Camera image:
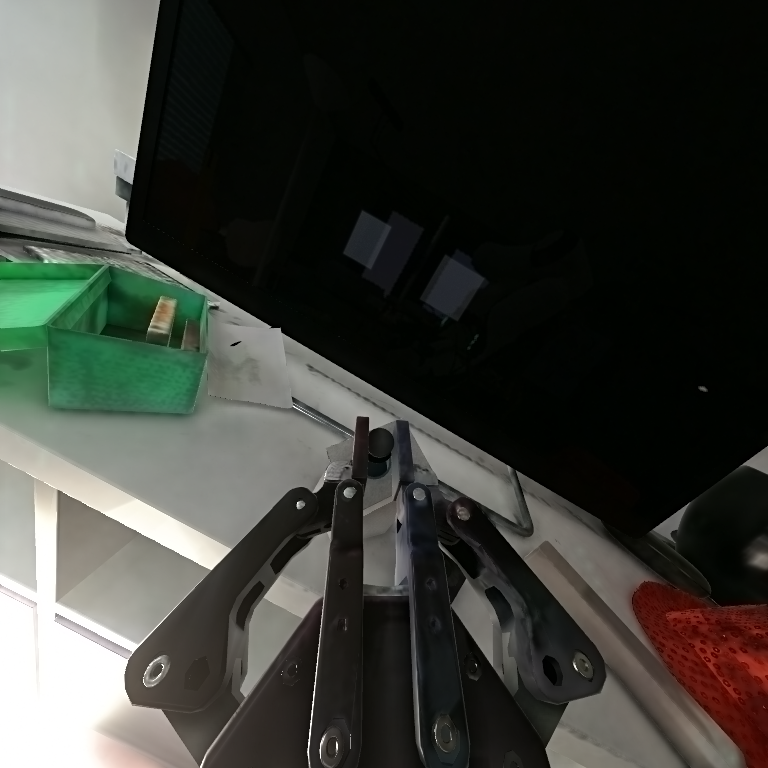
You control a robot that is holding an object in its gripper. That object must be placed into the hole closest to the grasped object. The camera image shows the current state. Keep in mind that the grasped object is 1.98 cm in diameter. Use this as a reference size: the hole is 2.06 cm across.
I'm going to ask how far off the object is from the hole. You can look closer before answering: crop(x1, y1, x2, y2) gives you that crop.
crop(350, 410, 450, 510)
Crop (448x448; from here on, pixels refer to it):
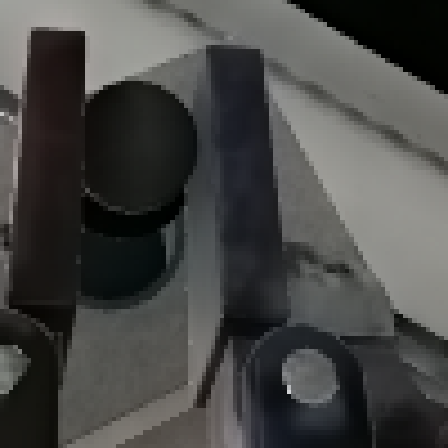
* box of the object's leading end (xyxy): [53, 96, 194, 240]
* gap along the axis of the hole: 18.8 mm
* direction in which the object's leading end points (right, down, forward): [-0.09, 0.38, 0.92]
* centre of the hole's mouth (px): [108, 230]
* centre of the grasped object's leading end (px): [124, 167]

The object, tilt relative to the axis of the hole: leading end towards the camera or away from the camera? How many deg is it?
12 degrees away

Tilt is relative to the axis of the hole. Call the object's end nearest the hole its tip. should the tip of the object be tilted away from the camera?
no
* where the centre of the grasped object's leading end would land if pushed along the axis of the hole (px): [116, 210]

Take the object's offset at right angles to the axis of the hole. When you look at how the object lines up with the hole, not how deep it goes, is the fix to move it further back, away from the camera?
No

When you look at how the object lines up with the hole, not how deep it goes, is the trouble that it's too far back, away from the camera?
Yes
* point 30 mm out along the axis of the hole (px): [121, 159]

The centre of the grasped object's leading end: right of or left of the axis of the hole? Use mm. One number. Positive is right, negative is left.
0.5
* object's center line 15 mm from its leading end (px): [131, 151]
